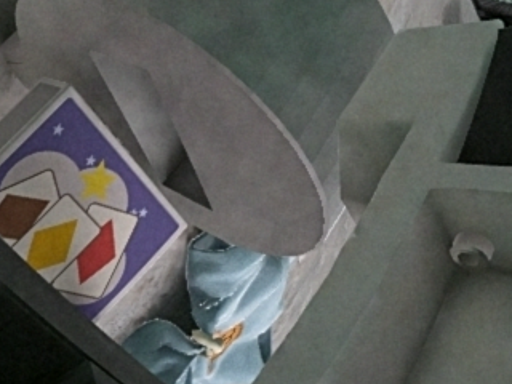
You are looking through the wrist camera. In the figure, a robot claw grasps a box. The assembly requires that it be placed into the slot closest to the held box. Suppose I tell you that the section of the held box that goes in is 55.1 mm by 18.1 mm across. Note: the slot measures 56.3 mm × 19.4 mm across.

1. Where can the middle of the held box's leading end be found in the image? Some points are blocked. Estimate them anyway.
[119, 152]
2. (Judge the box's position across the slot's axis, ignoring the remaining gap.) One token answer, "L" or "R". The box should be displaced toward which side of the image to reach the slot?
R
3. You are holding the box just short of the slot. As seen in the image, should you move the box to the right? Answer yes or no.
Yes
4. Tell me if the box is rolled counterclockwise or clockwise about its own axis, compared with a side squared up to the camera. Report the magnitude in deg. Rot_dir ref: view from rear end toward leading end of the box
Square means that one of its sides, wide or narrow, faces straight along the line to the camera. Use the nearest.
Clockwise, 29.5 degrees
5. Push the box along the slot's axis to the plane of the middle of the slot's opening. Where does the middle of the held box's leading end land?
[131, 139]
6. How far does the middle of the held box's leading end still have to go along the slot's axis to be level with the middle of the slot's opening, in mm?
4.9 mm
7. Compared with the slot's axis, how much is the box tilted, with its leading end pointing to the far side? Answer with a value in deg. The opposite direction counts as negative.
-4.2
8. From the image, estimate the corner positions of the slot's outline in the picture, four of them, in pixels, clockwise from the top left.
[86, 47], [147, 69], [213, 211], [161, 184]
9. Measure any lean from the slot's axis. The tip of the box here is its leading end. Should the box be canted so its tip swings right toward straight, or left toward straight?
Left
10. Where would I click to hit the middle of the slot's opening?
[156, 137]
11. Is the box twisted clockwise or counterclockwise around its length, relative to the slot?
Counterclockwise
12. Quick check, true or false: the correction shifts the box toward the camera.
True
